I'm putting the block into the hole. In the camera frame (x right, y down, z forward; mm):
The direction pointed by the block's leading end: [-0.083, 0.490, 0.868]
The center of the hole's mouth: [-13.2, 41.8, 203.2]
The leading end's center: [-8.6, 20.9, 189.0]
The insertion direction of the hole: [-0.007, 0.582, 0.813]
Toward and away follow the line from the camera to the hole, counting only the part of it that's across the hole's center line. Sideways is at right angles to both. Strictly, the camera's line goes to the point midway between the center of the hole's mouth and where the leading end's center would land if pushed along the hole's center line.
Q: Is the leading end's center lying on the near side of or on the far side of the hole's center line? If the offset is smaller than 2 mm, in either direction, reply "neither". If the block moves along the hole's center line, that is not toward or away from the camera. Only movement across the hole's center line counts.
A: far side
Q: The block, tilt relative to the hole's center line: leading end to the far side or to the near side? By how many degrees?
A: far side, 7 degrees
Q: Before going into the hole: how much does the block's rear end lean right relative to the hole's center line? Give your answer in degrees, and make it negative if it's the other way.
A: +4
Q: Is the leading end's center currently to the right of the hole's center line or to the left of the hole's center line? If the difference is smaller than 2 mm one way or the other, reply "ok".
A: right
